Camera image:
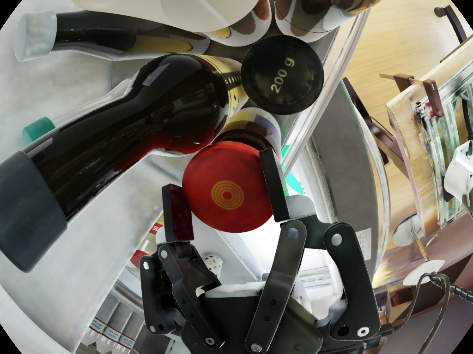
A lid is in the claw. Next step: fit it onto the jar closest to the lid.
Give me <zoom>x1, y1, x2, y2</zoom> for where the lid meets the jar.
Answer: <zoom>150, 80, 330, 260</zoom>
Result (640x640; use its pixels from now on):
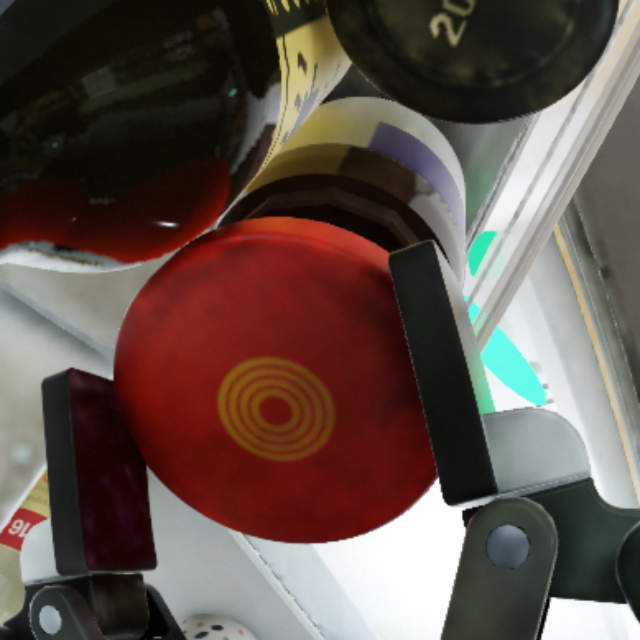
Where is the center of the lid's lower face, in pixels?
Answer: (288, 381)
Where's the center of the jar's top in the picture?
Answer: (319, 310)
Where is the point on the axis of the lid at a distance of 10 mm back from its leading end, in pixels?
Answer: (276, 408)
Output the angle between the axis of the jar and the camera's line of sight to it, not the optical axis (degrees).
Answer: 31.3°
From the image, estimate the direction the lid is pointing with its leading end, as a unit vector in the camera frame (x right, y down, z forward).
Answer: [0.19, -0.42, 0.89]
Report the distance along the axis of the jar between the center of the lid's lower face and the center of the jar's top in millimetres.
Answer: 37 mm
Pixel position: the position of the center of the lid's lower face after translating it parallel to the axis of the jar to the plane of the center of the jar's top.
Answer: (327, 291)
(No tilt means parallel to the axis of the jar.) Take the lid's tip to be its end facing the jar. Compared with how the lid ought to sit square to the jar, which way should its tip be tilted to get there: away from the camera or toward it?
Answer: Toward it
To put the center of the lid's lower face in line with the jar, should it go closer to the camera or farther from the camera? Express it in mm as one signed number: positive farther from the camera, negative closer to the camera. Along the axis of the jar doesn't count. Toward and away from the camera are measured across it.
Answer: 6
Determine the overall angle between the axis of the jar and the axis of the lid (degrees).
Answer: 7.0°
